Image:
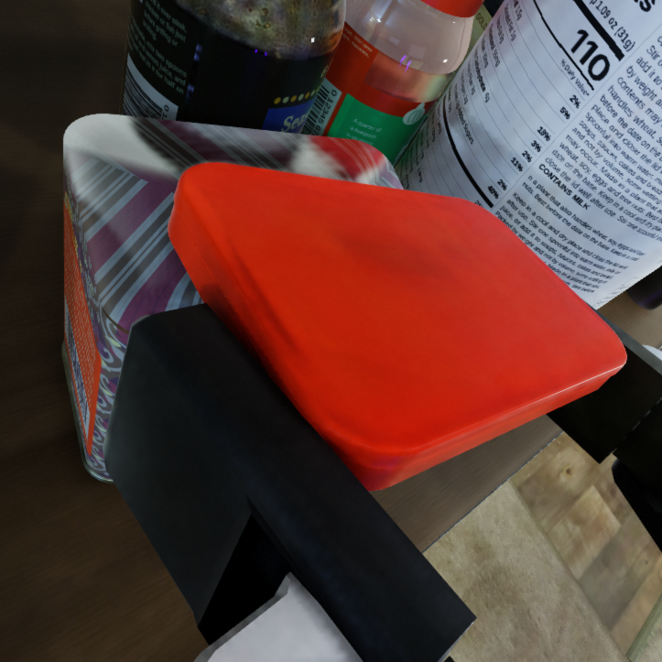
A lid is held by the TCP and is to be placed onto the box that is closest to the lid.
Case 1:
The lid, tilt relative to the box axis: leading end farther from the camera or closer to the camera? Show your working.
If it were straight, the lid would be seen about 44° from end-on
It's seen about 60° from end-on
Its top leans 60 - 44 = 16° farther from the camera, so its leading end points closer to the camera
Answer: Closer
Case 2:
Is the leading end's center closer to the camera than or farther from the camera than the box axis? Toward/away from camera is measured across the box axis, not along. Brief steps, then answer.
Leading end at [424, 309], box at [283, 217]
Gap along the axis ≈ 19.7 mm
Pushed straight on, it lands at [369, 364]
Its miss has a component of 76.6 px closer to the camera
Scale that way ≈ 4.32 px/mm
Offset = 76.6 / 4.32 = 17.7 mm
Answer: Closer
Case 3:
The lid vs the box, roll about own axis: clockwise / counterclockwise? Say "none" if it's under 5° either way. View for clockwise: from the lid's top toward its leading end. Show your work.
Across its leading end, its midline runs from [349, 217] to [520, 426]
Matched to the box, that would run from [353, 217] to [517, 428]
So it's rolled about 2° counterclockwise
Answer: none
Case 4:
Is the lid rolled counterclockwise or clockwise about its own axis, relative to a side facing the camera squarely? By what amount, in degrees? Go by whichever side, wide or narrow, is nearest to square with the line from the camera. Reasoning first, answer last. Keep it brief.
Across its leading end, its midline runs from [349, 217] to [520, 426]
Square to the camera, that would run from [299, 225] to [547, 391]
So it's rolled about 31° clockwise
Answer: Clockwise, 31°
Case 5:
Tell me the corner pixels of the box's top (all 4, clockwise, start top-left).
[50, 111], [377, 139], [456, 296], [116, 356]
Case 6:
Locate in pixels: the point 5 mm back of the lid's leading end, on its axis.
[441, 284]
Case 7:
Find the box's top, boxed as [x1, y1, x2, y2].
[50, 111, 456, 356]
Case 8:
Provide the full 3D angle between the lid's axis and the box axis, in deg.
18°
